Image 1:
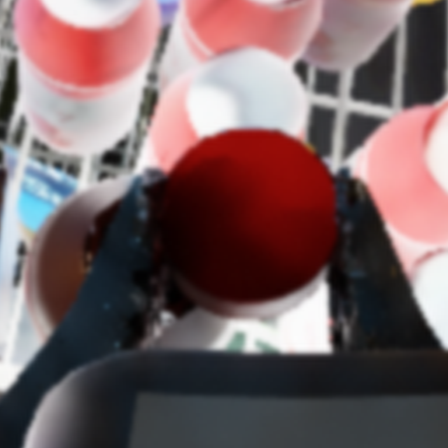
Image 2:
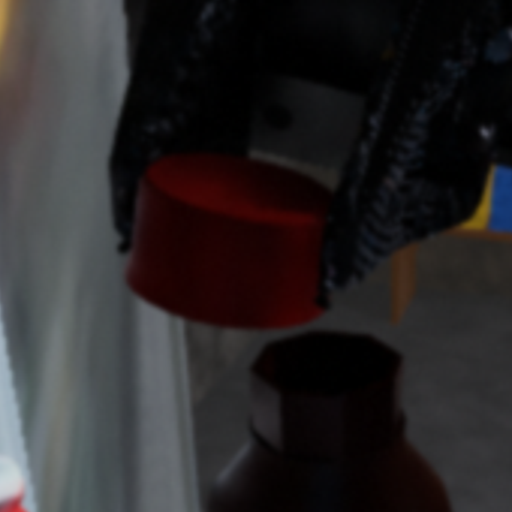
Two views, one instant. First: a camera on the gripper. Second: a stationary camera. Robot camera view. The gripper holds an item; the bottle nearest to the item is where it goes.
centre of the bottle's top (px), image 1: [154, 248]
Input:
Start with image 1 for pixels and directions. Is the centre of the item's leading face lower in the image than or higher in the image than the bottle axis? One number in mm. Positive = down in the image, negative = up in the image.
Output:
-1.0
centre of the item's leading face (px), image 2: [230, 282]
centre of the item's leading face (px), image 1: [248, 232]
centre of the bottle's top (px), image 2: [328, 362]
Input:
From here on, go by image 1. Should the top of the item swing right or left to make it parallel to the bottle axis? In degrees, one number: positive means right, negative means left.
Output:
11
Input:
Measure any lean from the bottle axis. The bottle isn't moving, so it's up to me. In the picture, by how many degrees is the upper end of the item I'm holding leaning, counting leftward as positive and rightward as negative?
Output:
11°
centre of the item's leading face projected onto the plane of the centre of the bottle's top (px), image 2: [235, 360]
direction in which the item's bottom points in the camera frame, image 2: [-0.24, 0.88, 0.41]
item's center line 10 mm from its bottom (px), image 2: [239, 221]
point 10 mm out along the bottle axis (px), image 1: [160, 238]
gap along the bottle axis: 13.5 mm
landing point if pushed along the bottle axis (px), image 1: [234, 246]
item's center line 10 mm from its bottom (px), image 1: [249, 220]
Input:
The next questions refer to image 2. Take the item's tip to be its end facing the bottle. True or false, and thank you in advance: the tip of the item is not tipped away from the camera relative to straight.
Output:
False
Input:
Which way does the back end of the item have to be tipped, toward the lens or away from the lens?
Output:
Away from the lens
